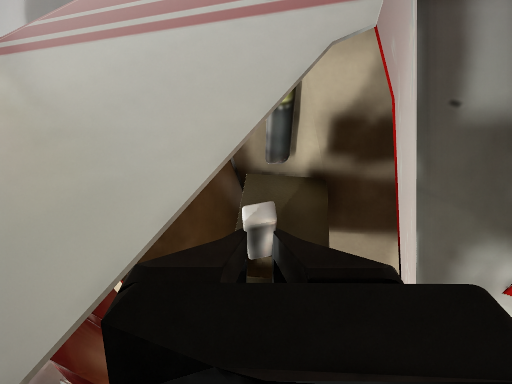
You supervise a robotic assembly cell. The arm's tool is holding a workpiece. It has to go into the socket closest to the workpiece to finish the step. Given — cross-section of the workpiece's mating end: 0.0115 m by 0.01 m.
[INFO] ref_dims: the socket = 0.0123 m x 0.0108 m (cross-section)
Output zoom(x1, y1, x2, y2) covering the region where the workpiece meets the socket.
zoom(190, 180, 310, 300)
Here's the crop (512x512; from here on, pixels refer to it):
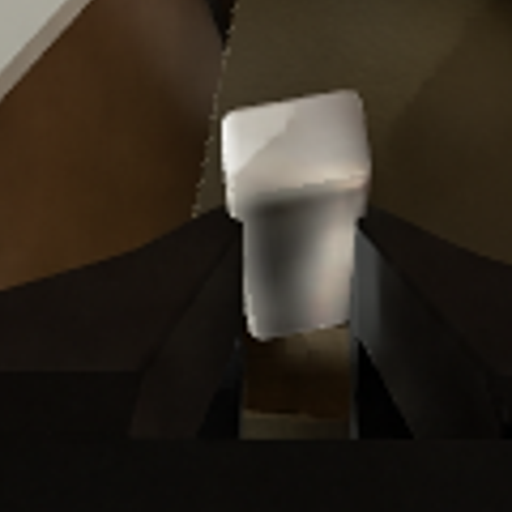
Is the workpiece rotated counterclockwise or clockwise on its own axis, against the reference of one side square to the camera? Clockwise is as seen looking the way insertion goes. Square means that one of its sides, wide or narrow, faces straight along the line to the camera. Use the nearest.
Counterclockwise
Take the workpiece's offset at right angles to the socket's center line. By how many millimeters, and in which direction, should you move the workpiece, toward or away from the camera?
3.3 mm toward the camera
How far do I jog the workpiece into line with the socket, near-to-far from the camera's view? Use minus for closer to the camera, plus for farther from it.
-3.3 mm
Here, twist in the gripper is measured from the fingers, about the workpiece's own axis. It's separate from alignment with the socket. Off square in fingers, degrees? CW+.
-6.2°
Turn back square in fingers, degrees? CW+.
+6.2°
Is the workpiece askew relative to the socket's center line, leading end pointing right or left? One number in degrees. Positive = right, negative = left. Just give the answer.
-0.4
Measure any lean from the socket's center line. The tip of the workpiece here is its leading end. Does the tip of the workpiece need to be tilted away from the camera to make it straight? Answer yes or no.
no
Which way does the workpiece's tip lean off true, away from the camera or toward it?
Away
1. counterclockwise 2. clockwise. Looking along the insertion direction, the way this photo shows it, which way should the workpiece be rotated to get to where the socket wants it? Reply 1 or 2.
2
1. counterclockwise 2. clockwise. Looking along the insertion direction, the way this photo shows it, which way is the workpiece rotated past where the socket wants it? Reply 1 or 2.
1
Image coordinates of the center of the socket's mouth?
(291, 368)
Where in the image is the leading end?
(292, 297)
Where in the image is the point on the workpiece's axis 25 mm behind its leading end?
(290, 150)
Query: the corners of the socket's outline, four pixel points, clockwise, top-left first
(237, 318), (357, 328), (349, 420), (223, 409)
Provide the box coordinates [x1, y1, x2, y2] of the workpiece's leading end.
[243, 254, 339, 344]
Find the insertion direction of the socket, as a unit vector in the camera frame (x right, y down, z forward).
[0.02, 0.71, 0.70]
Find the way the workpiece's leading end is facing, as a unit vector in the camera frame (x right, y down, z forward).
[0.01, 0.62, 0.78]
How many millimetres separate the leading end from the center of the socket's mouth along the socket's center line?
7.2 mm
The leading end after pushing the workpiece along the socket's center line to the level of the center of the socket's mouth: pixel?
(293, 340)
